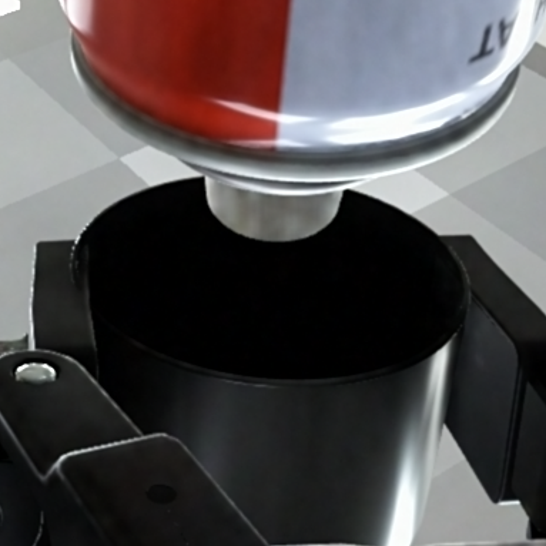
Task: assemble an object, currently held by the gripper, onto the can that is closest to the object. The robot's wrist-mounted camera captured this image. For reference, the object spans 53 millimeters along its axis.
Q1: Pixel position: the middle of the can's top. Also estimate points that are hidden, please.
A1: [272, 201]

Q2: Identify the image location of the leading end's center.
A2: [265, 262]

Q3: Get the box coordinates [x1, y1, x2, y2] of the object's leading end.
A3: [71, 172, 469, 383]

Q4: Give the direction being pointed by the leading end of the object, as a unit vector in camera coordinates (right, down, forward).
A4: [-0.02, -0.87, -0.50]

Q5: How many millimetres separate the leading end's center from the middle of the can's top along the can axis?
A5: 11 mm

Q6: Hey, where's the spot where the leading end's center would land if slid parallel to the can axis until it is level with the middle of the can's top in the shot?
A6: [271, 201]

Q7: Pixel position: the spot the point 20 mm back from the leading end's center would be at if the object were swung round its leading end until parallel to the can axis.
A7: [255, 362]

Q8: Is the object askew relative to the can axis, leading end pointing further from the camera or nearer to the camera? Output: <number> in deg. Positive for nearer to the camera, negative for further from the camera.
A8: -11.0
